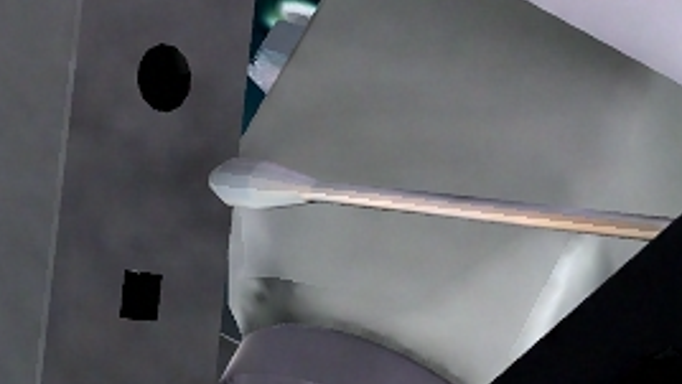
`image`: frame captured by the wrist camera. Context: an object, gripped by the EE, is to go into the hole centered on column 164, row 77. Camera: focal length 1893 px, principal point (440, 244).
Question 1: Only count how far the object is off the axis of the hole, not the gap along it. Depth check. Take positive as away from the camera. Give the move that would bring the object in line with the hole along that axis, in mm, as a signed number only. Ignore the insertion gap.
-5.0
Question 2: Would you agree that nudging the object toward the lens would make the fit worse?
No
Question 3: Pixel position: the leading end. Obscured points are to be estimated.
(217, 180)
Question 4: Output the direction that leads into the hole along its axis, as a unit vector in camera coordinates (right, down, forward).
[-0.74, -0.04, 0.68]
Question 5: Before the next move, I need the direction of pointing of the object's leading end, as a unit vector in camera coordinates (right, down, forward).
[-0.71, -0.09, 0.70]
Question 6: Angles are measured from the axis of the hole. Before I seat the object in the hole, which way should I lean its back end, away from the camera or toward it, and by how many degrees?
Away from the camera, by 1.9 degrees.
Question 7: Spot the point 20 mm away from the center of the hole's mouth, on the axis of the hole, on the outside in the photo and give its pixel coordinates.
(315, 74)
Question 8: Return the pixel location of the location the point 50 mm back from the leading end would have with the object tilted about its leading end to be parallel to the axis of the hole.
(652, 194)
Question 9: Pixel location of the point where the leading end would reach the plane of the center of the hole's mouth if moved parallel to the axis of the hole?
(206, 179)
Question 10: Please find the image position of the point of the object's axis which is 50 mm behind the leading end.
(637, 227)
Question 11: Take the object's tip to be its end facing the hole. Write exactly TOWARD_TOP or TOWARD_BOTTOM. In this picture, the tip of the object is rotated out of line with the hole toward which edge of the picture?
TOWARD_TOP
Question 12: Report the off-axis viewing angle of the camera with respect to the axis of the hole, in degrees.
39.1°
